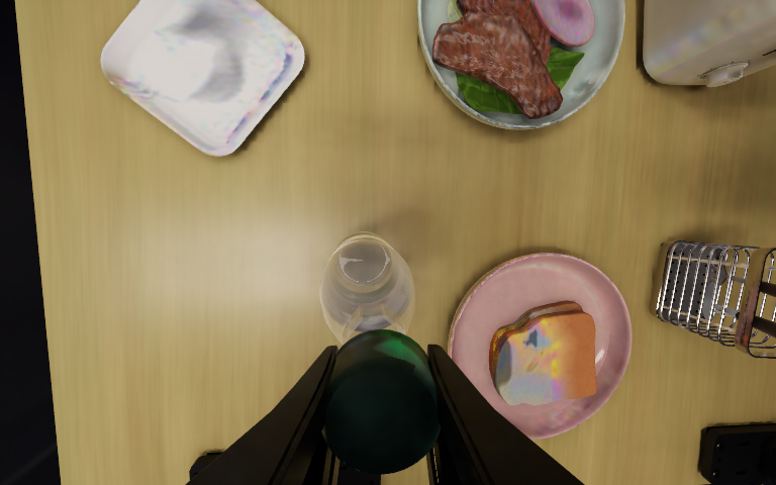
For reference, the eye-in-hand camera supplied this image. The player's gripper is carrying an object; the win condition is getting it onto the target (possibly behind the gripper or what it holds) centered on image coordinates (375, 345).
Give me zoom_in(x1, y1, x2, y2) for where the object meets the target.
zoom_in(300, 270, 490, 460)
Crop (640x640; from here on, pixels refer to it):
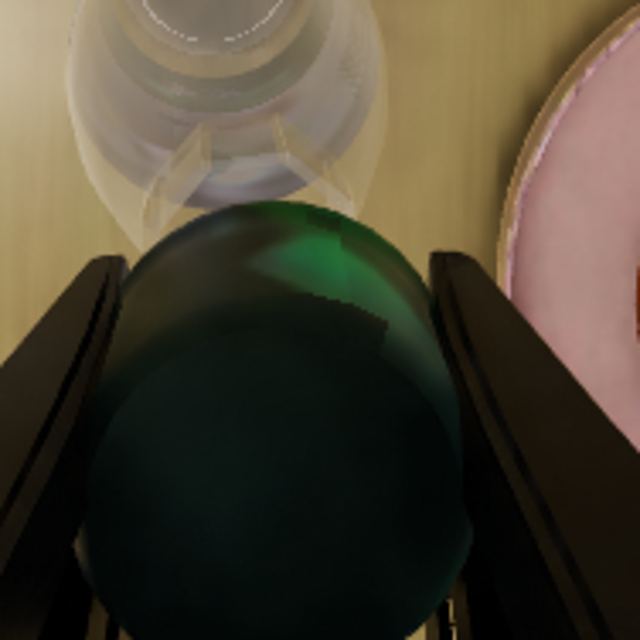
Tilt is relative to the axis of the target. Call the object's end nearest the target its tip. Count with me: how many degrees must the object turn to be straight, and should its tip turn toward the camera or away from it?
2 degrees, toward the camera.
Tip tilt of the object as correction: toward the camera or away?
As correction, the tip should be tilted 2° toward the camera.
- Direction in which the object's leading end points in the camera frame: [-0.04, -0.07, 1.00]
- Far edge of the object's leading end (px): (296, 543)
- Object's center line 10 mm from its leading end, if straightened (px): (282, 443)
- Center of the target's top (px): (253, 255)
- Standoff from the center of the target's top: 25 mm
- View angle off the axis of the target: 25°
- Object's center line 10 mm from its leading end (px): (274, 440)
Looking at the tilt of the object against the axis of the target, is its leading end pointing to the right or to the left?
Right
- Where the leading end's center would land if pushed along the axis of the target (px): (254, 254)
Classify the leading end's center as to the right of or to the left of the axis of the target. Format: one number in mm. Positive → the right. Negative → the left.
0
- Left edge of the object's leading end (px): (94, 402)
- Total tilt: 4°
